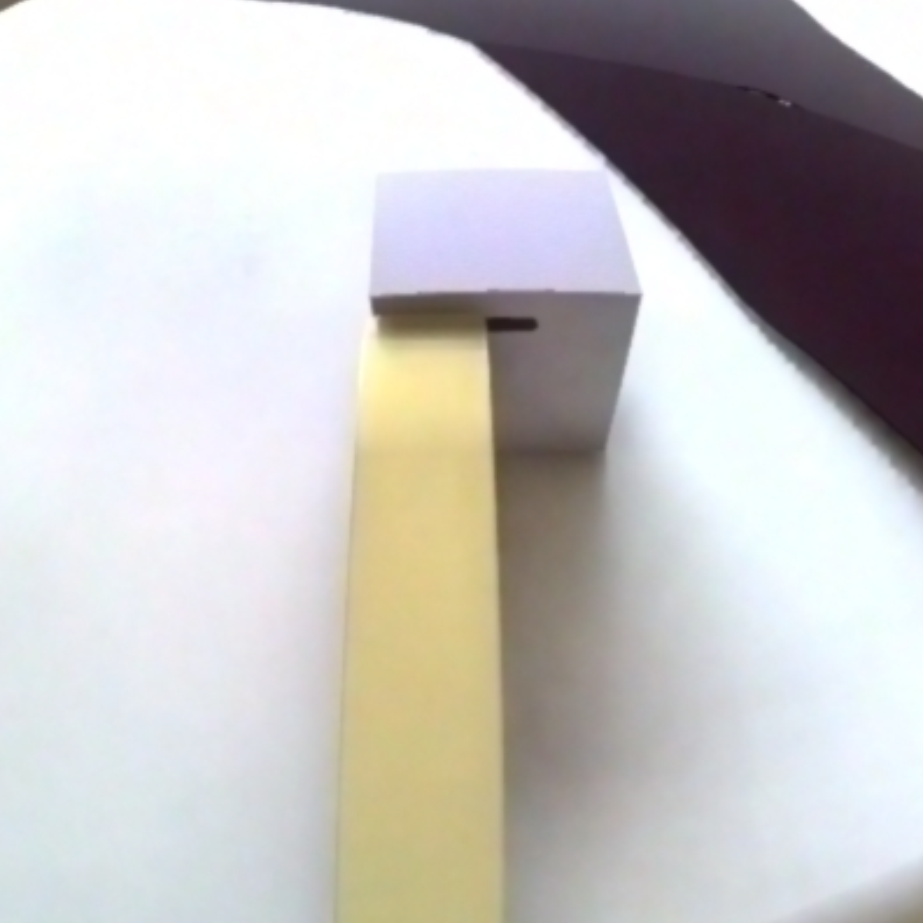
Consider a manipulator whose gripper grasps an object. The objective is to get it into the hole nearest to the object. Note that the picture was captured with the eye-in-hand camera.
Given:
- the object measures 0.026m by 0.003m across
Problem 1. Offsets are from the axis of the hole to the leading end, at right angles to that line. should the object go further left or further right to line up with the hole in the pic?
further right

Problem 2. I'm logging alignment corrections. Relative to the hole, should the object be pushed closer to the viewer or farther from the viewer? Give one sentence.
It should be pushed farther from the viewer.

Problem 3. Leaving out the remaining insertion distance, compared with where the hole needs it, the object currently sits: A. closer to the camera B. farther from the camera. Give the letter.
A
